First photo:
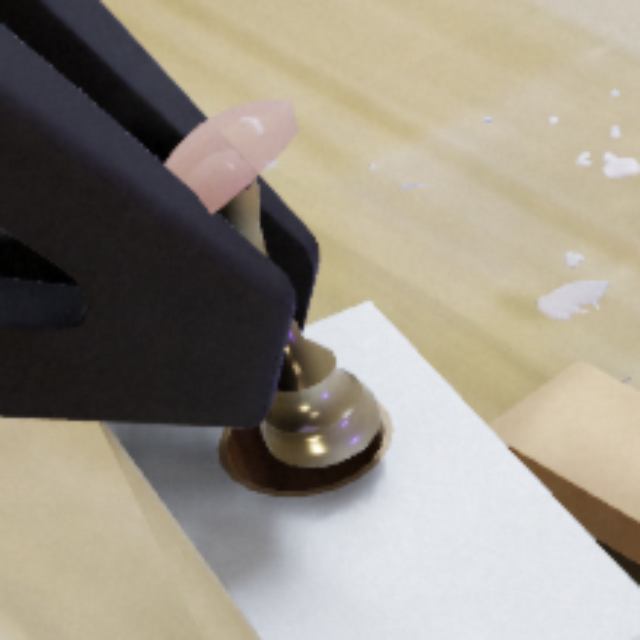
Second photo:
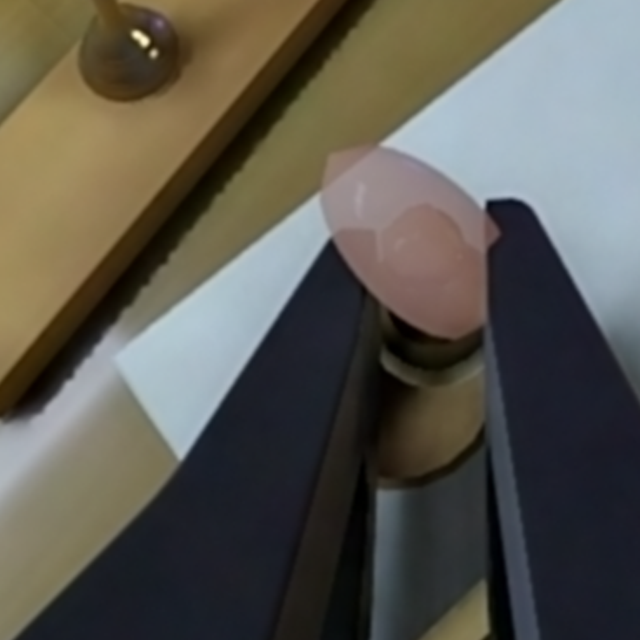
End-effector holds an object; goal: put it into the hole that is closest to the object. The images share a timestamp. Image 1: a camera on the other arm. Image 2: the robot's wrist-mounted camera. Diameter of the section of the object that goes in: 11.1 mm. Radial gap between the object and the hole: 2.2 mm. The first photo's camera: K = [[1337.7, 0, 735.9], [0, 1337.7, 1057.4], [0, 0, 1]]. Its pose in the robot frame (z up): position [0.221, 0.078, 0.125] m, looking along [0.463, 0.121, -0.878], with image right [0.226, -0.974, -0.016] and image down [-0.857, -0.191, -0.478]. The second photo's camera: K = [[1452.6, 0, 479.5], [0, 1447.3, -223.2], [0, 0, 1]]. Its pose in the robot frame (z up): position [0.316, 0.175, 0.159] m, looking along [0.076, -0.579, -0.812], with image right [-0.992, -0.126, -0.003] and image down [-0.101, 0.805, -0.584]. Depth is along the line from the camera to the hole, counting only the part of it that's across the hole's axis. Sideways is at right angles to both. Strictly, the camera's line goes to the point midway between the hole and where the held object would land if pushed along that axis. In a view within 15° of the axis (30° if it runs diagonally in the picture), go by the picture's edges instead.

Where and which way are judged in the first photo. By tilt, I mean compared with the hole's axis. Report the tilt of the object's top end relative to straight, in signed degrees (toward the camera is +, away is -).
-3°
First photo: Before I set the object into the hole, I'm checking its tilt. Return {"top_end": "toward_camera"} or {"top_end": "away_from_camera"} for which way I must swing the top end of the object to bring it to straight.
{"top_end": "toward_camera"}
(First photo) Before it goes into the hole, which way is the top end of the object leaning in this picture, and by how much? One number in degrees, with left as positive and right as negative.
5°
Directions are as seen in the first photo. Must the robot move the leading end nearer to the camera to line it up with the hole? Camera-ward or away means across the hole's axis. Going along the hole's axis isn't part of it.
No
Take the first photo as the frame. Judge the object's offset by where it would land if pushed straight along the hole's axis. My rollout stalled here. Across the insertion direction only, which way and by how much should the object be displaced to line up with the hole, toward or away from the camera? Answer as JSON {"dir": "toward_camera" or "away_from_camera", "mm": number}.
{"dir": "away_from_camera", "mm": 4.3}
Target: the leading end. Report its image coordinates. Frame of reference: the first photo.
[325, 431]
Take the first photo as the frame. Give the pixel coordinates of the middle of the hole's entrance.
[305, 438]
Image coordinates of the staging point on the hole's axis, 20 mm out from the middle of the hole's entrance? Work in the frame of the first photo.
[236, 233]
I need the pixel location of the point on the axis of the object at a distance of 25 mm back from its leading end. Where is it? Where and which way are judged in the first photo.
[209, 152]
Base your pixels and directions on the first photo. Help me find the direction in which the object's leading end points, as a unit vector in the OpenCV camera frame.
[0.11, 0.49, 0.87]
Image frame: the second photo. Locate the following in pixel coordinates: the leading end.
[435, 312]
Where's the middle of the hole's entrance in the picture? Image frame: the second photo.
[398, 371]
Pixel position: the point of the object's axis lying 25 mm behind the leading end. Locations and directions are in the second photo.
[422, 239]
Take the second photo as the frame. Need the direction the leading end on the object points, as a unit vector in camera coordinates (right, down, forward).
[0.01, 0.51, 0.86]
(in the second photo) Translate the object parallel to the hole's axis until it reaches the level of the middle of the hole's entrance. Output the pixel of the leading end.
[436, 323]
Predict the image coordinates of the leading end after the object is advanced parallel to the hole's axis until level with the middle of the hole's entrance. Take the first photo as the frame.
[334, 460]
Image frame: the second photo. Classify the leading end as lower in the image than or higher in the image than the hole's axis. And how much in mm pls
Higher, 3.7 mm
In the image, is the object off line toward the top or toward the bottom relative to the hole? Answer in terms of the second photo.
Toward the top
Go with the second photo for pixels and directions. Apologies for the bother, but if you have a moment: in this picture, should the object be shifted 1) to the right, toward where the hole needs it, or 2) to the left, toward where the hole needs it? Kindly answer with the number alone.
2
